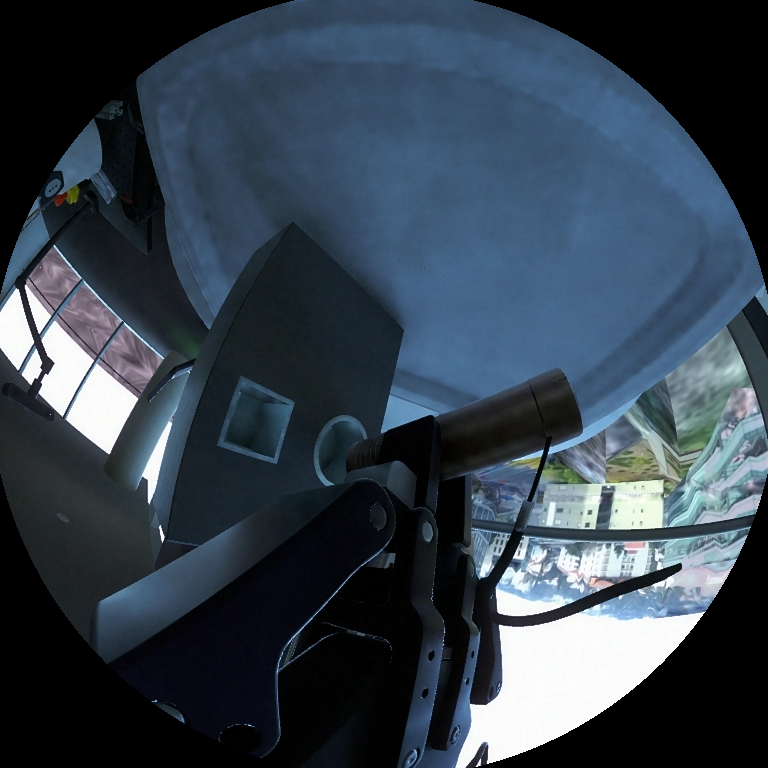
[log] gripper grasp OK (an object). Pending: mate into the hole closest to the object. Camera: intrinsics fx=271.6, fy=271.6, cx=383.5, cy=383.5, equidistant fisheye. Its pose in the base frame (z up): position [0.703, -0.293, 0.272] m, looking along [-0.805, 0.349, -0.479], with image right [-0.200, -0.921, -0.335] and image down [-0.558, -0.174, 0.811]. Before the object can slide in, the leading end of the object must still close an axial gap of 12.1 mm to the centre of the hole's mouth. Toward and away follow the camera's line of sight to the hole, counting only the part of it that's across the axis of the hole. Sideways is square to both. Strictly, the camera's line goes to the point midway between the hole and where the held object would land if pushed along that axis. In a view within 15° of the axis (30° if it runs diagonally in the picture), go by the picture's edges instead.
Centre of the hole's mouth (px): (343, 452)
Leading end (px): (365, 470)
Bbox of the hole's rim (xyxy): [318, 420, 365, 484]
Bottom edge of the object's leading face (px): (368, 499)
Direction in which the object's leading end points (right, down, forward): [-0.81, 0.38, 0.46]
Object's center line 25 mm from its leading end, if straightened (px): (412, 480)
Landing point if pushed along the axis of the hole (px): (346, 465)
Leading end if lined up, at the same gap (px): (362, 456)
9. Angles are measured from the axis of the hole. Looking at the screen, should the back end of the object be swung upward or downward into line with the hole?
downward
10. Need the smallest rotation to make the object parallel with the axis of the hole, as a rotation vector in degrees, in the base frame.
[-20, -7, -6]
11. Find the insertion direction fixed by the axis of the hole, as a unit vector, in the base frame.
[-0.34, 0.94, 0.00]
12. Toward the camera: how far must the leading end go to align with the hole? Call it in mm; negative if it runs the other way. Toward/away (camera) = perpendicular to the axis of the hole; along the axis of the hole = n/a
+4
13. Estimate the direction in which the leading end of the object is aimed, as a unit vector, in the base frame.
[-0.42, 0.84, 0.35]
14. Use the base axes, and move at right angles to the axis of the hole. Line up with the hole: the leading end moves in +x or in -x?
+x
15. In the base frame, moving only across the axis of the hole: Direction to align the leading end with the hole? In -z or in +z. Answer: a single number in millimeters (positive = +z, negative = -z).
-5
